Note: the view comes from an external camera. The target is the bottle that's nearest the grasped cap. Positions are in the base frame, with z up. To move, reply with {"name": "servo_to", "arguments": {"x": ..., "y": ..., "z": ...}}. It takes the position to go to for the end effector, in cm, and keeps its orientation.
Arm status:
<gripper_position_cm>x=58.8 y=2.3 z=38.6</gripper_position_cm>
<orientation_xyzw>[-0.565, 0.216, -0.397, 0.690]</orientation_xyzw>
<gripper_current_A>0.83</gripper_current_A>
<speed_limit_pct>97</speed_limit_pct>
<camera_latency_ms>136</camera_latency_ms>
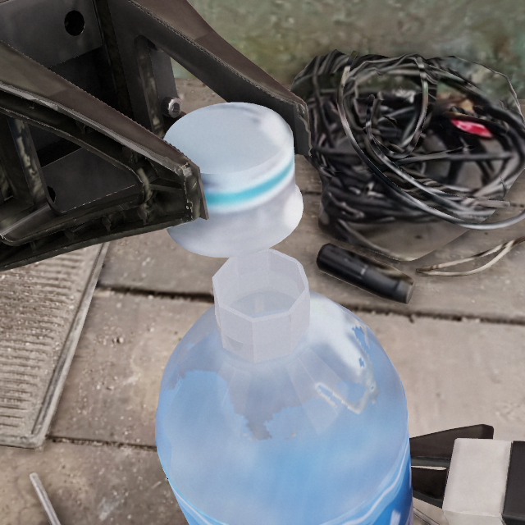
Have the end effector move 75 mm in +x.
{"name": "servo_to", "arguments": {"x": 66.3, "y": 2.3, "z": 38.6}}
